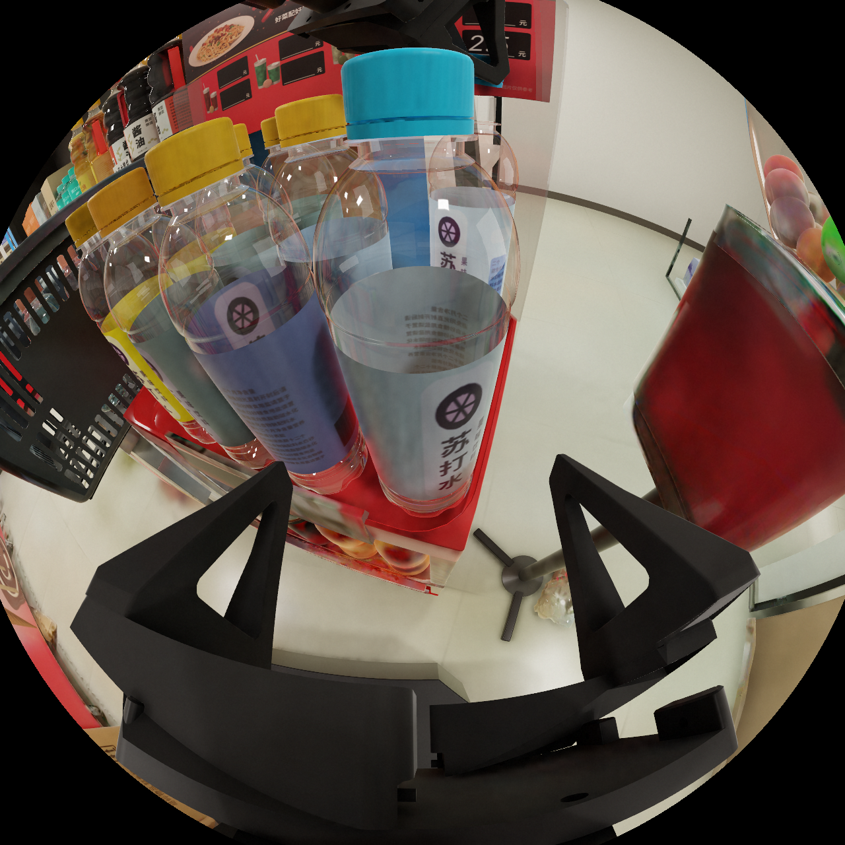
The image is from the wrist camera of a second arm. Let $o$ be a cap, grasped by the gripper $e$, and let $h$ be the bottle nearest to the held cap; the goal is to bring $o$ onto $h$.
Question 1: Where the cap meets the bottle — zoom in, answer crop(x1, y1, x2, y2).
crop(430, 60, 530, 160)
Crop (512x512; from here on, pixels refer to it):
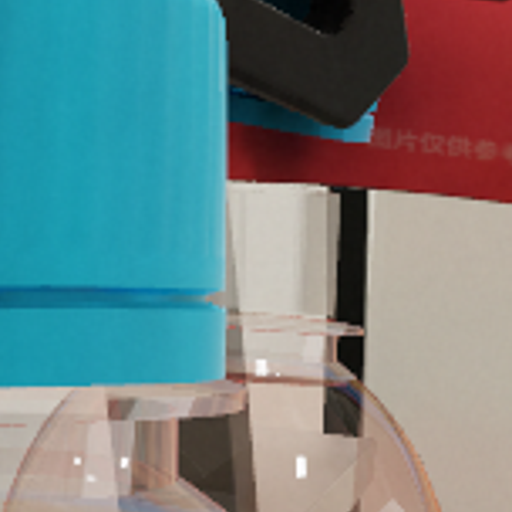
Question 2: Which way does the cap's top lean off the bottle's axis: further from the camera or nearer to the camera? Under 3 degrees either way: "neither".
nearer
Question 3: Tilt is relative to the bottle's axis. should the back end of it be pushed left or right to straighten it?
left
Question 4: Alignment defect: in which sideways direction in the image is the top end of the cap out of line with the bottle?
Right
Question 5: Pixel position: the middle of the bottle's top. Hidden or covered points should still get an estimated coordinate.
(236, 186)
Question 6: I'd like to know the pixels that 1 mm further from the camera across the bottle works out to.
0.4
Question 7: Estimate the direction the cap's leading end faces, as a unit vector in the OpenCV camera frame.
[-0.09, 0.38, 0.92]
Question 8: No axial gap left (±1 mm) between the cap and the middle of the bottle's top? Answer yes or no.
no
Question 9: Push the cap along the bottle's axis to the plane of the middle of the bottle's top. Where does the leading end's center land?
(245, 188)
